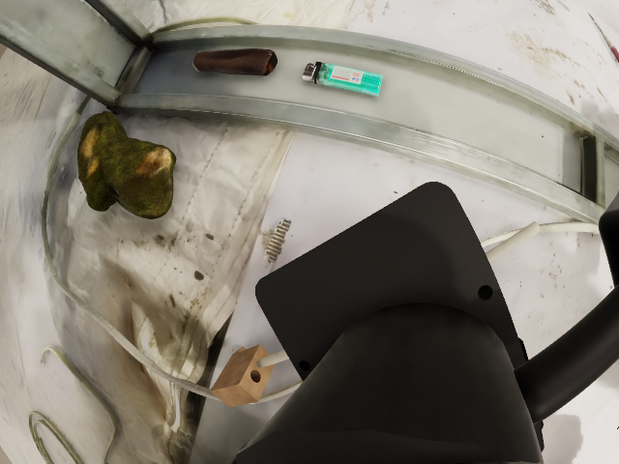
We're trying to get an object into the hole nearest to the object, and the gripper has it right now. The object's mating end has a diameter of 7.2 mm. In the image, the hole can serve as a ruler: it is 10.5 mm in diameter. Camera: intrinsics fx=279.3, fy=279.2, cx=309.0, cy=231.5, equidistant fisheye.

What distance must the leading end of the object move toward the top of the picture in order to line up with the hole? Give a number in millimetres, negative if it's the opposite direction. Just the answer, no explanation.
-8
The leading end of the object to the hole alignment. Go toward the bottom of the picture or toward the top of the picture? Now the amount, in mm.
8 mm down
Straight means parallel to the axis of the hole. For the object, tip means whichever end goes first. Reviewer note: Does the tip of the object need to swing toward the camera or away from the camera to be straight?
The tip needs to swing 5° away from the camera.
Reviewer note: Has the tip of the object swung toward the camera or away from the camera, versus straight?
The tip has swung 5° toward the camera.
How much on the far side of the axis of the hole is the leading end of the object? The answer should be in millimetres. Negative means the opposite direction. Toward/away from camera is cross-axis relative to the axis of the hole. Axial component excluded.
5
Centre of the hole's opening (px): (255, 376)
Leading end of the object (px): (257, 364)
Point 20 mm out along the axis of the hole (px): (274, 370)
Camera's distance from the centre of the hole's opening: 22.2 cm
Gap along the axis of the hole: 1 mm
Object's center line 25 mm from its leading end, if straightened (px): (280, 356)
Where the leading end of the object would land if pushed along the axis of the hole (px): (256, 364)
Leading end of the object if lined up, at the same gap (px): (256, 375)
